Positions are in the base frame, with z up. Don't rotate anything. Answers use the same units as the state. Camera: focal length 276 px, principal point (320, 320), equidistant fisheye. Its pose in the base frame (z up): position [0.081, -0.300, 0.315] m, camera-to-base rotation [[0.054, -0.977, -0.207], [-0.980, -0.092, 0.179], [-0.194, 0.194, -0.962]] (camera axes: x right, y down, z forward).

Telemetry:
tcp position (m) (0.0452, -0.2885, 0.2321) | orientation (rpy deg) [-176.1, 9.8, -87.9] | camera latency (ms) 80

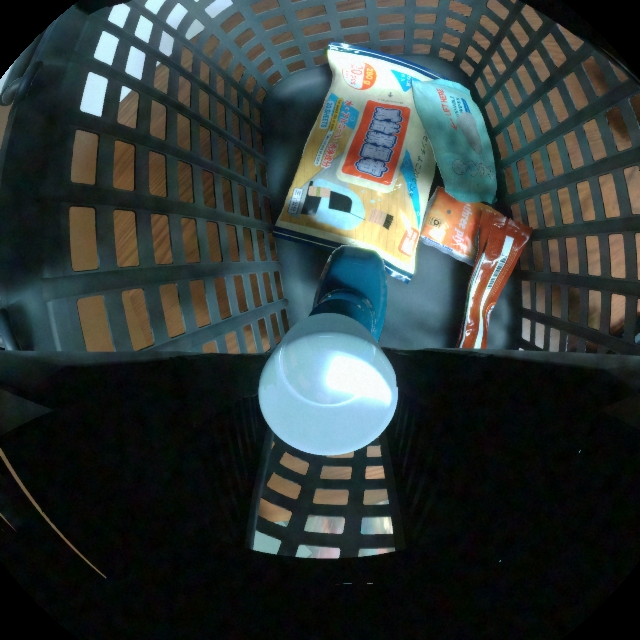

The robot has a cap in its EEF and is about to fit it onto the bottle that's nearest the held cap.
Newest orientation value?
[-176.1, 9.8, -87.9]
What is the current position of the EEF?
(0.0452, -0.2885, 0.2321)
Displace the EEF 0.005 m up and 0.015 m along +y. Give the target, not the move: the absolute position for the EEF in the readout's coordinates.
(0.0452, -0.2735, 0.2371)
